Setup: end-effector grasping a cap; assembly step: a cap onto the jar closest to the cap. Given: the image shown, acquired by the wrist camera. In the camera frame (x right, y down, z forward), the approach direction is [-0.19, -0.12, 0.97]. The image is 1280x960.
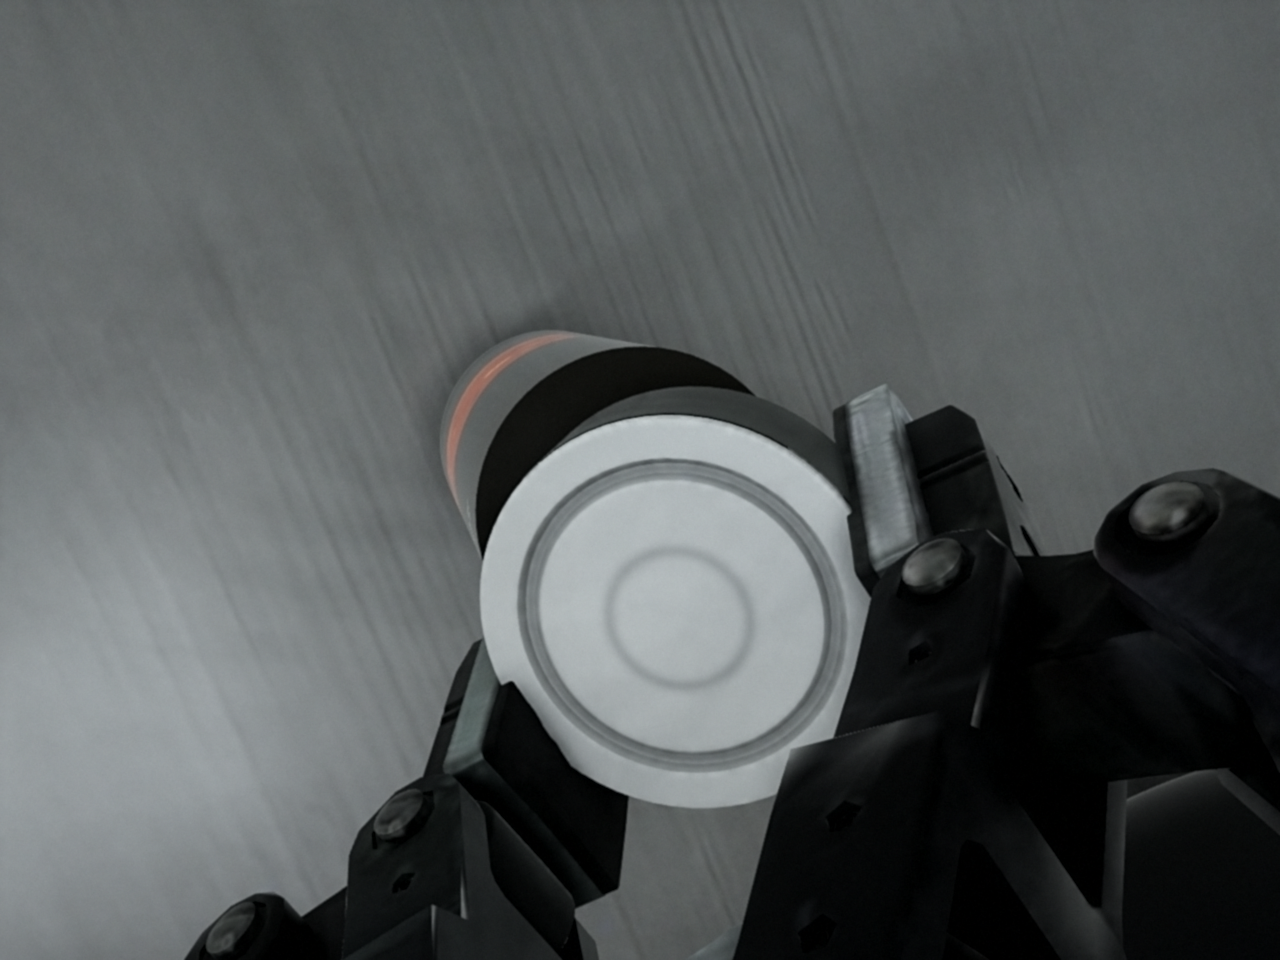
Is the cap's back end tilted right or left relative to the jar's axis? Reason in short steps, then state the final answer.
Leading end at (701, 575)
10 mm back along its center line: (683, 609)
If it were straight, that would be at (725, 594)
The difference has a component of 39.2 px left
At about 9.88 px/mm, that's 39.2 / 9.88 = 4.0 mm
Its back end leans asin(4.0 / 10) = 24° that way, so its leading end points right
Answer: left
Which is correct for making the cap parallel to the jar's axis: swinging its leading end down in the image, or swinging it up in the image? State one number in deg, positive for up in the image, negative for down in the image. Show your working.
Leading end at (701, 575)
10 mm back along its center line: (683, 609)
If it were straight, that would be at (725, 594)
The difference has a component of 15.5 px down in the image
At about 9.96 px/mm, that's 15.5 / 9.96 = 1.6 mm
Its back end leans asin(1.6 / 10) = 9° that way, so its leading end points up in the image
Answer: -9
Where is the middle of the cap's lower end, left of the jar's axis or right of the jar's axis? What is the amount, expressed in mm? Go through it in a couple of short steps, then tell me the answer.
Leading end at (701, 575), jar at (640, 511)
Gap along the axis ≈ 27.1 mm
Pushed straight on, it lands at (650, 534)
Its miss has a component of 9.8 px right
Scale that way ≈ 7.97 px/mm
Offset = 9.8 / 7.97 = 1.2 mm
Answer: 1.2 mm right
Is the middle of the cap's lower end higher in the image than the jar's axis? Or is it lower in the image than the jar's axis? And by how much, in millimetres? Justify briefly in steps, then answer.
Leading end at (701, 575), jar at (640, 511)
Gap along the axis ≈ 27.1 mm
Pushed straight on, it lands at (650, 534)
Its miss has a component of 23.8 px down in the image
Scale that way ≈ 8.03 px/mm
Offset = 23.8 / 8.03 = 3.0 mm
Answer: 3.0 mm lower
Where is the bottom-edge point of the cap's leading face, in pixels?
(705, 752)
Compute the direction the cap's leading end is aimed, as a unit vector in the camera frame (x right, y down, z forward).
[0.22, -0.27, 0.94]
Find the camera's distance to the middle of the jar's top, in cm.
17.9 cm
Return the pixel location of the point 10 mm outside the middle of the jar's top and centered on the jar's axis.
(657, 523)
